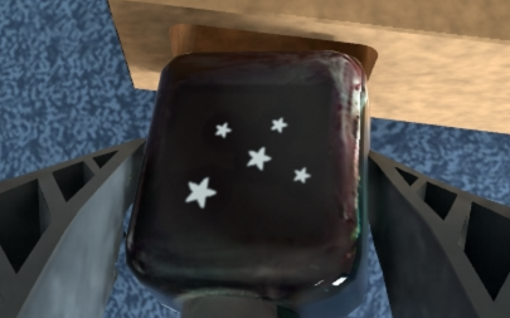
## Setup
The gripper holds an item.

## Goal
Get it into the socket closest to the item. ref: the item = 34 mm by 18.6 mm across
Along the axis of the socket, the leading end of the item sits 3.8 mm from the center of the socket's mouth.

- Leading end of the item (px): [268, 79]
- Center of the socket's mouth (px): [271, 59]
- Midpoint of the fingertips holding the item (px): [254, 157]
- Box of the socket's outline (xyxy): [167, 21, 381, 93]
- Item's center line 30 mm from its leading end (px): [248, 253]
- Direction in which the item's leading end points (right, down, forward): [0.11, -0.81, 0.58]
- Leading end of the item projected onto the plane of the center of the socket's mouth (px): [270, 59]
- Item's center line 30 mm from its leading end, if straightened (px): [246, 259]

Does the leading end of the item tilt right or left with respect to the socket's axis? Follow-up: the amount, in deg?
0 degrees

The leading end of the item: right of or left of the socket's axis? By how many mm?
0 mm

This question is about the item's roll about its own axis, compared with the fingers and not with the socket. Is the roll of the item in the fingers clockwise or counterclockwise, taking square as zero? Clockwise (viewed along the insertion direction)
Counterclockwise

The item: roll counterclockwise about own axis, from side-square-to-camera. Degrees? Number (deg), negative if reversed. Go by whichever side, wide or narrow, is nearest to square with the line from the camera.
13

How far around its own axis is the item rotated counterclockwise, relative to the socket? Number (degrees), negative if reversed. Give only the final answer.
13

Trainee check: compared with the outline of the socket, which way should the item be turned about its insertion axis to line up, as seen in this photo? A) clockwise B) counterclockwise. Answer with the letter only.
A

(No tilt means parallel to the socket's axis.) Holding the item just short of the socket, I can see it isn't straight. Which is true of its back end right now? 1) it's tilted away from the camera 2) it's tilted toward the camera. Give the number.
2

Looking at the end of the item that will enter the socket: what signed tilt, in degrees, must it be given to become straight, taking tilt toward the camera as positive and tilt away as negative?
7°
